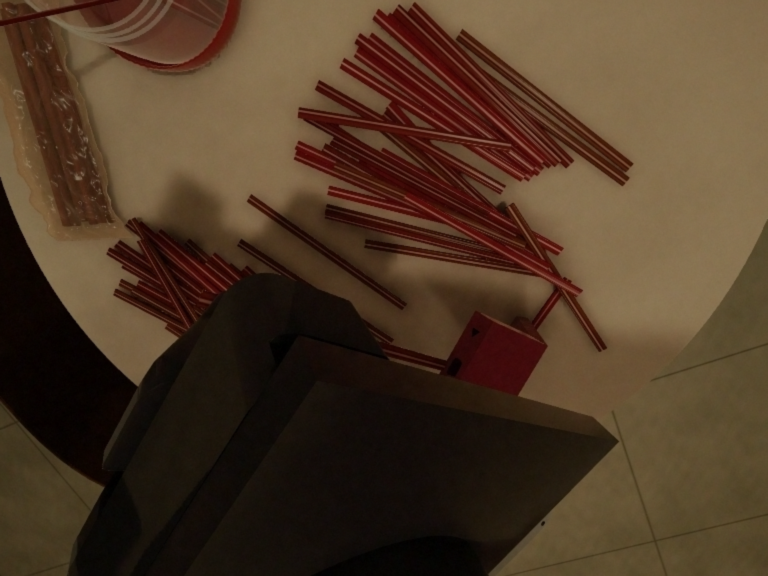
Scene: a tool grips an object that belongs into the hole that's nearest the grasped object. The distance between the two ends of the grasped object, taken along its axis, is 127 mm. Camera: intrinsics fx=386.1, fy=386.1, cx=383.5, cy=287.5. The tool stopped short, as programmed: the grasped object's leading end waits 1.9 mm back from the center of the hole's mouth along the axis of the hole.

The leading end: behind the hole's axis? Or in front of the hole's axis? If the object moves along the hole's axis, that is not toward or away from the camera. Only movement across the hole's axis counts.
behind
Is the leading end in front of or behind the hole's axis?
behind
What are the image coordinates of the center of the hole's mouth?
[454, 367]
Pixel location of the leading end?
[444, 365]
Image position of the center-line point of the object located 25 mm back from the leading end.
[411, 356]
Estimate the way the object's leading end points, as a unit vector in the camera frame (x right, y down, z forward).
[0.74, 0.30, 0.61]
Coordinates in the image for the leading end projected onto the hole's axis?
[452, 367]
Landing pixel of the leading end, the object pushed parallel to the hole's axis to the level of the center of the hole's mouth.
[446, 366]
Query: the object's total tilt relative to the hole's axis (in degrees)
0°
